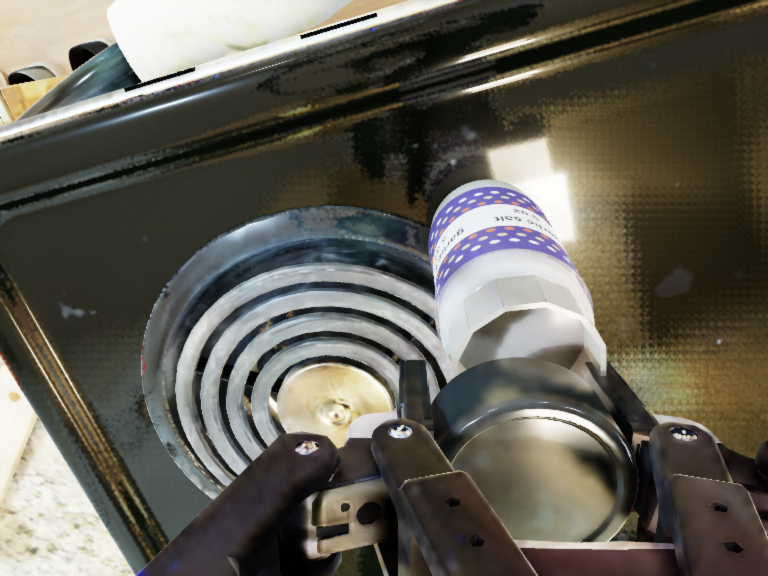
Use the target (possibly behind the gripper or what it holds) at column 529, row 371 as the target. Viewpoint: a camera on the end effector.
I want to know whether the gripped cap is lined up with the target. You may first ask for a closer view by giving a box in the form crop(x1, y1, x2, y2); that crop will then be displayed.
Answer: crop(360, 220, 680, 540)
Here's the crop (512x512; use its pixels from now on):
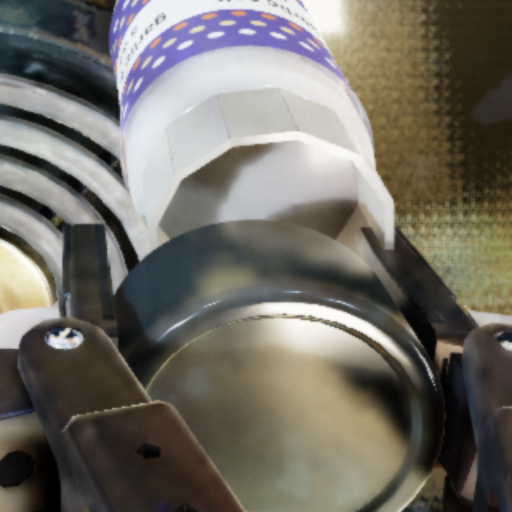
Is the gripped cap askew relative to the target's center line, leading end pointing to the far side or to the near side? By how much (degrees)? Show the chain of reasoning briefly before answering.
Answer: If it were straight, the gripped cap would be seen about 39° from end-on
It's seen about 36° from end-on
Its rear end leans 39 - 36 = 3° to the near side, so its leading end points to the far side
Answer: Far side, 3°
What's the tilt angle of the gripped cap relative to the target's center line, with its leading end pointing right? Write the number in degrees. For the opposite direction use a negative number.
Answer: -3
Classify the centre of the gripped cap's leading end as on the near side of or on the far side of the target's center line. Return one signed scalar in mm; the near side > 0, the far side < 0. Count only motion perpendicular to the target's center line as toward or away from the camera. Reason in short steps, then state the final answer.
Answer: Leading end at (245, 344), target at (270, 241)
Gap along the axis ≈ 10.9 mm
Pushed straight on, it lands at (235, 302)
Its miss has a component of 51.2 px to the far side
Scale that way ≈ 5.2 px/mm
Offset = 51.2 / 5.2 = 9.8 mm
Answer: -9.8
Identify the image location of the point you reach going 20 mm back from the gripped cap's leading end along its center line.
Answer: (272, 431)
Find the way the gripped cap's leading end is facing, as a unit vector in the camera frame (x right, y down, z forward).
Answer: [0.02, -0.35, 0.94]
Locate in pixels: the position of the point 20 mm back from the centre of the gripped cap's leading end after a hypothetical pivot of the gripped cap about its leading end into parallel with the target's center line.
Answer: (267, 438)
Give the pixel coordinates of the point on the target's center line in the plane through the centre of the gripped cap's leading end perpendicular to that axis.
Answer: (283, 281)
